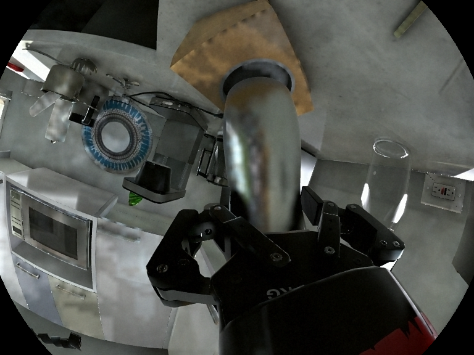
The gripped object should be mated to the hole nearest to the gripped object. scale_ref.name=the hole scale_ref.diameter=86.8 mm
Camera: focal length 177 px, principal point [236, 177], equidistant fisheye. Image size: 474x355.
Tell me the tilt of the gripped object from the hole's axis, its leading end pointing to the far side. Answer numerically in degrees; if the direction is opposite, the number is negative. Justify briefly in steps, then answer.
Leading end at [258, 98]
50 mm back along its center line: [261, 132]
If it were straight, that would be at [266, 130]
The difference has a component of 1.4 px to the far side
At about 0.49 px/mm, that's 1.4 / 0.49 = 2.9 mm
Its tail end leans asin(2.9 / 50) = 3° that way, so its leading end points to the near side
Final answer: -3

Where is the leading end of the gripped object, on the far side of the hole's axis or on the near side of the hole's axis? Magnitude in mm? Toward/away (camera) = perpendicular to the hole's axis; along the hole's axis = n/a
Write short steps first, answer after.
Leading end at [258, 98], hole at [257, 90]
Gap along the axis ≈ 6.7 mm
Pushed straight in, it lands at [257, 94]
Its miss has a component of 4.4 px to the far side
Scale that way ≈ 0.56 px/mm
Offset = 4.4 / 0.56 = 7.9 mm
Final answer: 7.9 mm to the far side

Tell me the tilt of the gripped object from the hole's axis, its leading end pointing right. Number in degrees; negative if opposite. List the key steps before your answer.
Leading end at [258, 98]
50 mm back along its center line: [261, 132]
If it were straight, that would be at [266, 130]
The difference has a component of 5.5 px left
At about 0.9 px/mm, that's 5.5 / 0.9 = 6.1 mm
Its tail end leans asin(6.1 / 50) = 7° that way, so its leading end points right
Final answer: 7
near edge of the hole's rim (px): [250, 62]
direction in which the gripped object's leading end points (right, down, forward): [0.00, -0.97, 0.25]
